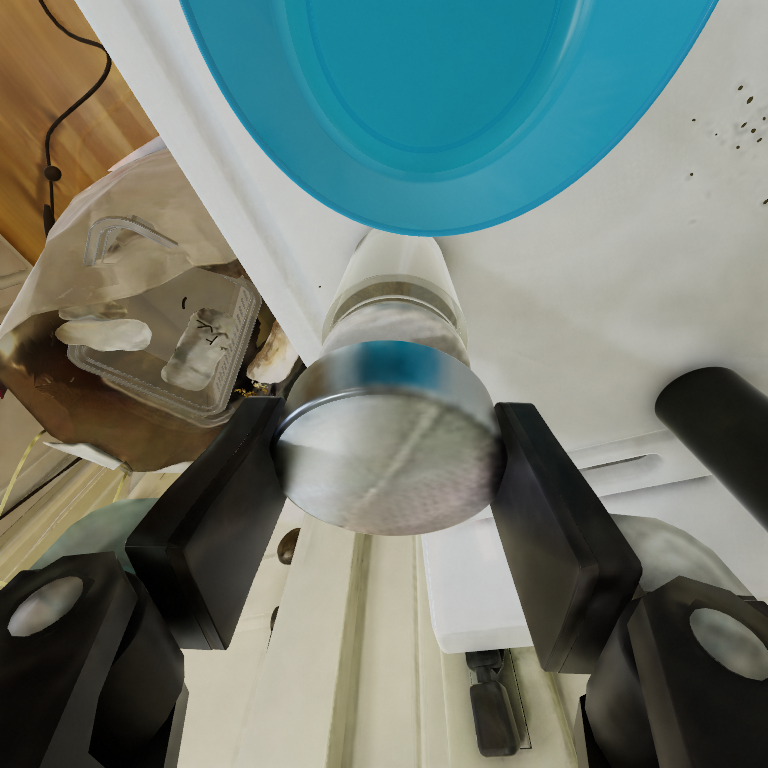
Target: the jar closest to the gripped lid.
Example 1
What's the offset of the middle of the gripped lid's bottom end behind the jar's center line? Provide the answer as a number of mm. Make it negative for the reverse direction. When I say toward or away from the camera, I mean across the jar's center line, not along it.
+1.8
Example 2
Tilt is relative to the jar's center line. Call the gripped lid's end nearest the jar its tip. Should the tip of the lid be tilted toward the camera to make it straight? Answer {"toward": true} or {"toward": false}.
{"toward": false}
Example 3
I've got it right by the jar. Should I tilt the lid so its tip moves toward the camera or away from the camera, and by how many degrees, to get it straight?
Tip away from the camera, 4°
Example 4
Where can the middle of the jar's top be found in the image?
(392, 385)
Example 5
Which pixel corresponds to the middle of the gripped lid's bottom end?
(389, 425)
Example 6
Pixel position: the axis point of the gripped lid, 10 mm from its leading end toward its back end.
(387, 462)
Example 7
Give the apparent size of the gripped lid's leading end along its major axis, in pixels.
206 px
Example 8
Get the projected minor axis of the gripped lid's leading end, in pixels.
146 px
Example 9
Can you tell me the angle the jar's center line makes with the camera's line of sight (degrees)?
36 deg
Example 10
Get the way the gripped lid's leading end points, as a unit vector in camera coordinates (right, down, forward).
[0.05, -0.63, 0.77]
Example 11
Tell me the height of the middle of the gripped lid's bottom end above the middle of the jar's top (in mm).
12.7 mm
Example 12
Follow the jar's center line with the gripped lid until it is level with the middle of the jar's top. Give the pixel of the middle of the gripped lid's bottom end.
(390, 391)
